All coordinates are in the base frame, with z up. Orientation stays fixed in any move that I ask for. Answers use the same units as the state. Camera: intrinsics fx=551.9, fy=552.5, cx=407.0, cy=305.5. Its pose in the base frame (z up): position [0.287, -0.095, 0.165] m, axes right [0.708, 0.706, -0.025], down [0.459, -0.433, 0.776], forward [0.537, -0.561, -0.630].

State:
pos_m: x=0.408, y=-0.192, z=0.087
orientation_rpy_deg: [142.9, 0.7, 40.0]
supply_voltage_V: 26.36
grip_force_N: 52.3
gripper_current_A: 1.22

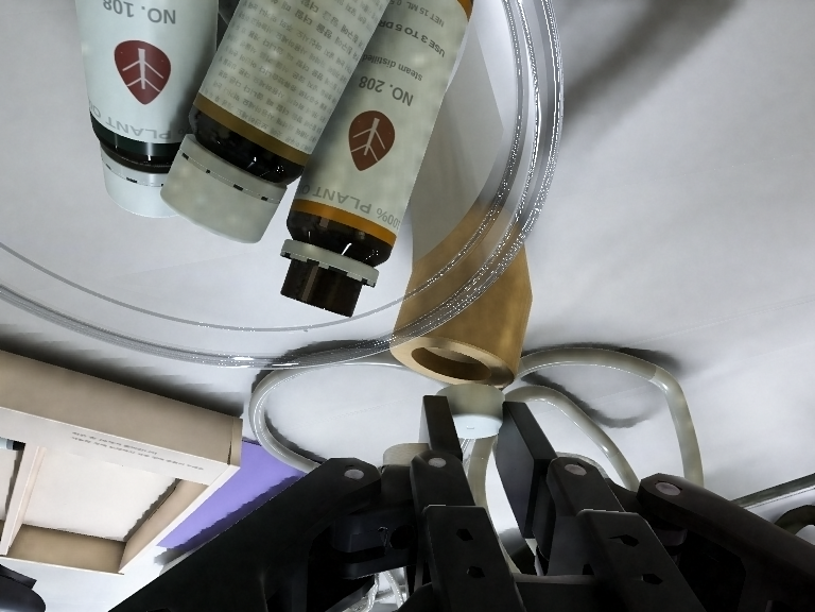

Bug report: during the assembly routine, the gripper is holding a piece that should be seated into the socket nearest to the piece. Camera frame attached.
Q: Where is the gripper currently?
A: x=0.408, y=-0.192, z=0.087
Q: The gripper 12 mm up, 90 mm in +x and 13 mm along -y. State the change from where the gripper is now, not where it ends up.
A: x=0.090, y=-0.013, z=0.012
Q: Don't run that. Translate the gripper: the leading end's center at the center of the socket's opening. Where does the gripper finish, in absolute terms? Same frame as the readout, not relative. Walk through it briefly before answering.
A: Now at x=0.408, y=-0.192, z=0.087
Move by x=-0.009, y=0.000, z=-0.008
x: 0.408 - 0.009 = 0.399
y: -0.192 + 0.000 = -0.192
z: 0.087 - 0.008 = 0.079
Answer: x=0.399, y=-0.192, z=0.079
